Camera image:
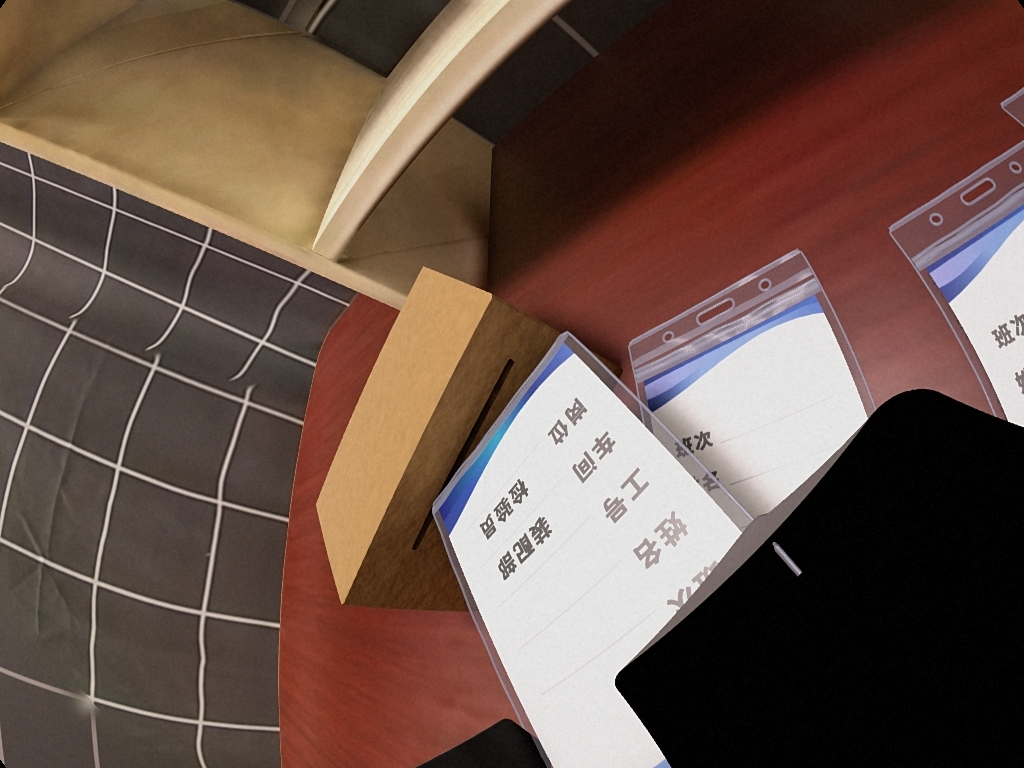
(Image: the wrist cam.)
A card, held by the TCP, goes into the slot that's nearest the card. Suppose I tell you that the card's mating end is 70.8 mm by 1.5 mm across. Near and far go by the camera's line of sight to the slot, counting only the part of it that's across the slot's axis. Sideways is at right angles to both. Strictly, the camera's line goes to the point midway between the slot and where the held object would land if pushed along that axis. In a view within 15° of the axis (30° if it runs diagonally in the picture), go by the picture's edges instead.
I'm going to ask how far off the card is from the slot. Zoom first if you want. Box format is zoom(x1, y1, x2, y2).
zoom(250, 178, 840, 768)
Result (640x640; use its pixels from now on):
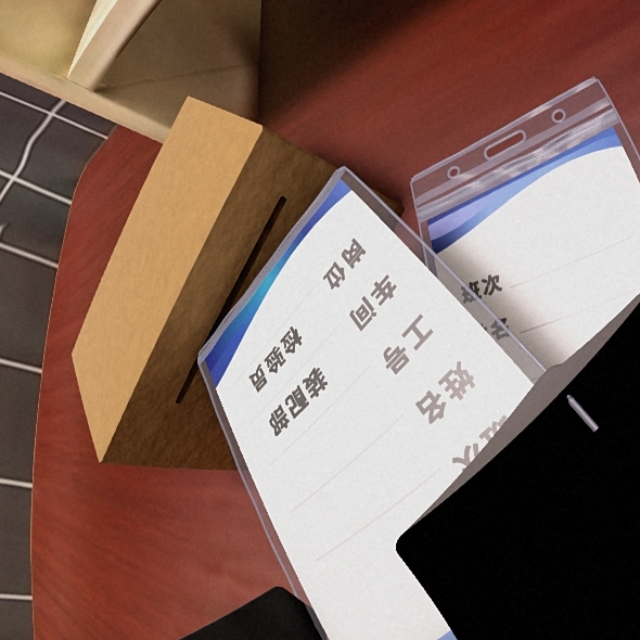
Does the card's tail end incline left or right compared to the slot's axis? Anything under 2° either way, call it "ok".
left
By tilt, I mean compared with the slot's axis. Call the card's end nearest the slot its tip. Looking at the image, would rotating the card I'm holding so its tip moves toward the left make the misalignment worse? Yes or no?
No
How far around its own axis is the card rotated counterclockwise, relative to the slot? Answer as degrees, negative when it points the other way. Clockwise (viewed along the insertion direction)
-0.9
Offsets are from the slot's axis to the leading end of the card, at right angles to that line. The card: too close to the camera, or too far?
Too close
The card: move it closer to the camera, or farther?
Farther
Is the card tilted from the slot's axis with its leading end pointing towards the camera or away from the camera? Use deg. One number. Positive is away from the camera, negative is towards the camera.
-6.4
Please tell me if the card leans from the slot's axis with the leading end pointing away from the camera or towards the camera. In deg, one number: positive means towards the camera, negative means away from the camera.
6.4
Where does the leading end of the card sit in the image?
(262,269)
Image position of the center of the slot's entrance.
(226,308)
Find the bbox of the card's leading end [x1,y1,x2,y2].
[199, 165, 338, 355]
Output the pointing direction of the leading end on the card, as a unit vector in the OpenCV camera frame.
[-0.39, -0.54, 0.74]
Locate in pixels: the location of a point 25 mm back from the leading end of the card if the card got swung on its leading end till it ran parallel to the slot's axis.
(311,317)
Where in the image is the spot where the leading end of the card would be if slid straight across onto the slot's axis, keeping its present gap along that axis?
(236,321)
